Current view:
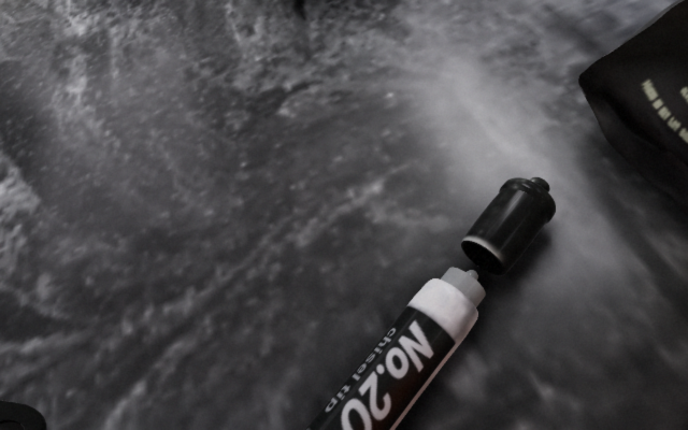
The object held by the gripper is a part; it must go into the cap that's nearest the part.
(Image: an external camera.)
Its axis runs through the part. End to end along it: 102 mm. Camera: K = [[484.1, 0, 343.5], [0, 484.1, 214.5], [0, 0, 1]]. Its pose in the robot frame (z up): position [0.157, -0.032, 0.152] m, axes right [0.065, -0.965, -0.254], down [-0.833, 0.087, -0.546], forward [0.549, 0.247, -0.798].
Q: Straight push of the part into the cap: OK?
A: Not yet. Shift the part 0.7 mm left and 1.7 mm towards the camera. Then guide it straight in.
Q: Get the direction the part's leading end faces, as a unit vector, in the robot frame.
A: [0.78, -0.62, -0.02]
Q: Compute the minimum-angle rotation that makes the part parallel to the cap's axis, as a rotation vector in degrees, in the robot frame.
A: [-1, -1, 0]
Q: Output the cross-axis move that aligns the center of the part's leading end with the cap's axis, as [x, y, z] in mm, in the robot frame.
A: [0.1, 0.1, 1.8]
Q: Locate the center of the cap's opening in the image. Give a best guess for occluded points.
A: (482, 258)
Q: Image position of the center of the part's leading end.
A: (475, 271)
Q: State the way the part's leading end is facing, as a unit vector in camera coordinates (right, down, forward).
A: [0.66, -0.69, 0.30]
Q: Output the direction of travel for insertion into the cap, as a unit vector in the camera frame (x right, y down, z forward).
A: [0.65, -0.71, 0.28]
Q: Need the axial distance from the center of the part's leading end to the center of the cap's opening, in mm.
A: 4.0 mm
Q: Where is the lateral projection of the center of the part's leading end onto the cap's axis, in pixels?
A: (474, 268)
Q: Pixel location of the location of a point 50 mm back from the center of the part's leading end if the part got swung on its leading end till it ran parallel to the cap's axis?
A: (364, 413)
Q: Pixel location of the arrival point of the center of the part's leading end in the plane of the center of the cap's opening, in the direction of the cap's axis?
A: (483, 261)
